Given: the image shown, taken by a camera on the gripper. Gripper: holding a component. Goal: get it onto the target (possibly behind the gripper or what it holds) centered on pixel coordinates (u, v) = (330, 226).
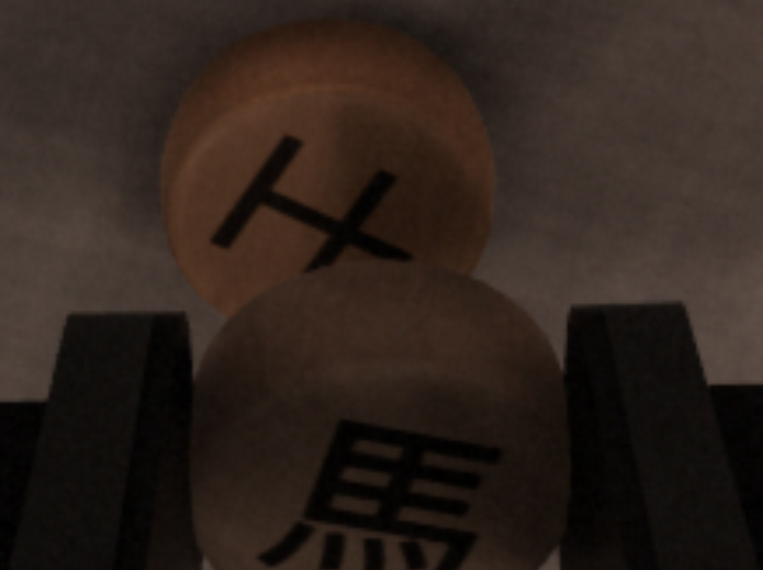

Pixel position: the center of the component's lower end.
x=379, y=393
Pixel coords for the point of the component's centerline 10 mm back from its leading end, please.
x=382, y=505
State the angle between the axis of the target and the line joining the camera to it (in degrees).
37°
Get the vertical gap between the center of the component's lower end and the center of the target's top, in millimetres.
19.3 mm
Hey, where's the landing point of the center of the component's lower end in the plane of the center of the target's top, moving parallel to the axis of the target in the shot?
x=371, y=219
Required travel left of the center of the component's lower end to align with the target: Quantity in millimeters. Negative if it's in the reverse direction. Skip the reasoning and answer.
3.1
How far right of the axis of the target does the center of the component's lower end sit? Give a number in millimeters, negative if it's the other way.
3.1
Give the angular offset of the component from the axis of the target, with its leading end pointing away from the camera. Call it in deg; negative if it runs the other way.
-1
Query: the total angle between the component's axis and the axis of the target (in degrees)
2°
